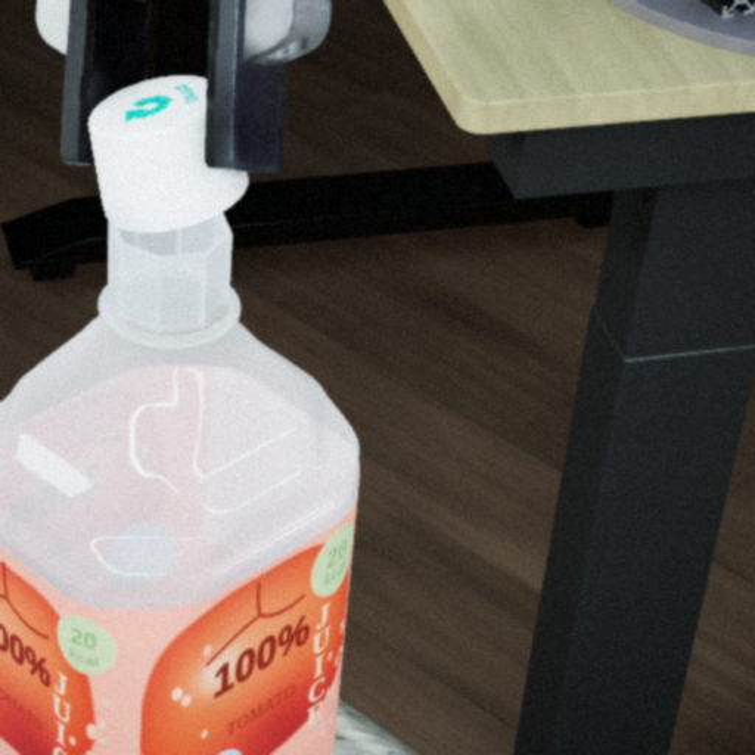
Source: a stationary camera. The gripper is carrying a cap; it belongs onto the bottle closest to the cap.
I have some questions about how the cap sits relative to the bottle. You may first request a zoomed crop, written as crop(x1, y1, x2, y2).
crop(50, 30, 330, 310)
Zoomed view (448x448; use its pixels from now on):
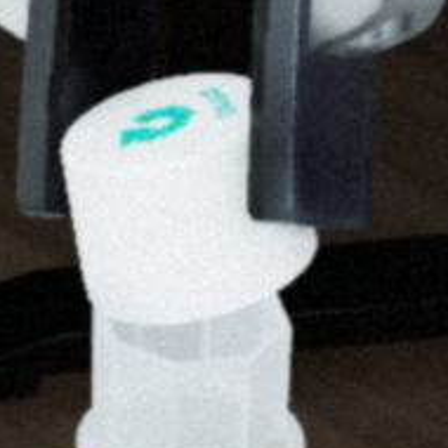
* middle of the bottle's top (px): (192, 314)
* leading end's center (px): (203, 268)
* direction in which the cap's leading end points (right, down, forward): [0.20, 0.84, 0.50]
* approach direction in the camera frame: [-0.08, 0.81, 0.59]
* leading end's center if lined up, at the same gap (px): (193, 276)
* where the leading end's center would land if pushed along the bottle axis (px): (202, 306)
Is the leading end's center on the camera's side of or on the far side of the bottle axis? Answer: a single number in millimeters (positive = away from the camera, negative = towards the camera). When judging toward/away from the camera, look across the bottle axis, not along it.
+2
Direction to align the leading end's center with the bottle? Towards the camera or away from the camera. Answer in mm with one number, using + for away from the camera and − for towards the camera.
-2
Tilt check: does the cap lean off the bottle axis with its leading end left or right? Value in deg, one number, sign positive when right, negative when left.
+16
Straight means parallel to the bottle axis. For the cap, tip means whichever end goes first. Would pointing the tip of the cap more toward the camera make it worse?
Yes
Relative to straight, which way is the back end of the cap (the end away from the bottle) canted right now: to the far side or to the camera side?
Far side
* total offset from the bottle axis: 3 mm
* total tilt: 17°
